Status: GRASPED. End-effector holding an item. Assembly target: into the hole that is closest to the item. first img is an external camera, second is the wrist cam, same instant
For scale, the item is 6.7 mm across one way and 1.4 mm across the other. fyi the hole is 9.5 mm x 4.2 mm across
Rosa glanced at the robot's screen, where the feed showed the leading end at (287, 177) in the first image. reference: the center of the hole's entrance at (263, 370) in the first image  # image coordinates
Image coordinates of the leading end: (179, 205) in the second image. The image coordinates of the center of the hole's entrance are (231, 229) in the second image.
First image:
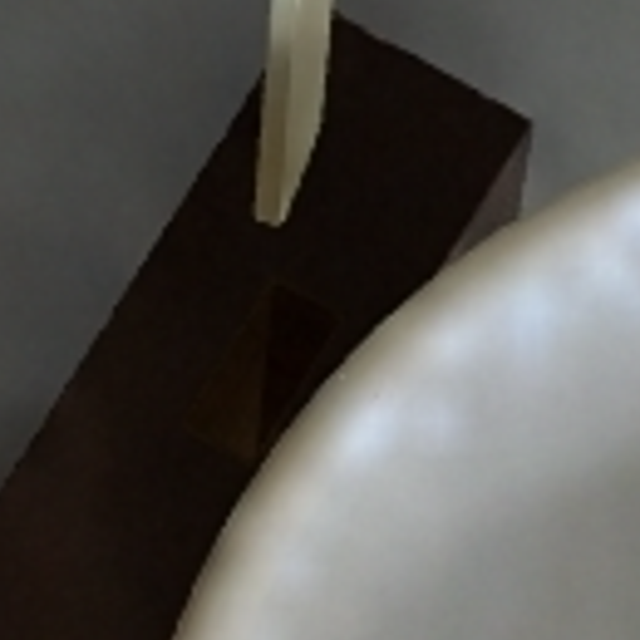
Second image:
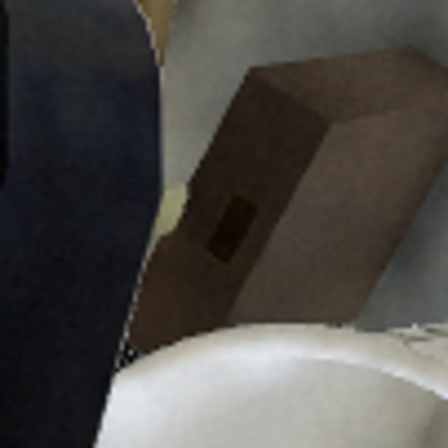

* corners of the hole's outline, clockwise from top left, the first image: (274, 280), (341, 318), (252, 461), (184, 423)
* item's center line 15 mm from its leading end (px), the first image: (295, 78)
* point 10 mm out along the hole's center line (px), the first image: (268, 311)
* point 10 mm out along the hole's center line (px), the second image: (198, 238)
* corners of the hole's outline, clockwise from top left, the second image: (235, 191), (260, 208), (228, 266), (204, 249)
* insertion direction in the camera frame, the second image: [0.43, -0.12, 0.89]
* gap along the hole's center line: 16.7 mm
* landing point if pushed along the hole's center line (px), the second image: (236, 191)
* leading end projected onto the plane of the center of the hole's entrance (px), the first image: (277, 280)
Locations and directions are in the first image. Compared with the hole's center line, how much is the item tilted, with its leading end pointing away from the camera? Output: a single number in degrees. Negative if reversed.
0.0
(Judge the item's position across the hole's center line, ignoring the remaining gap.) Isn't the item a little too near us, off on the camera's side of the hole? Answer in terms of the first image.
No
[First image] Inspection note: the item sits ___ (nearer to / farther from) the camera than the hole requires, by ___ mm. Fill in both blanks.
Farther from, 5.2 mm
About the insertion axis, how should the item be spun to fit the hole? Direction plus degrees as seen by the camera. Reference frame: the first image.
CW 10.0°
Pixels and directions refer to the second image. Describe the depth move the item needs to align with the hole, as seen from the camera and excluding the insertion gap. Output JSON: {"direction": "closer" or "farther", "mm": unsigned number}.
{"direction": "farther", "mm": 2.1}
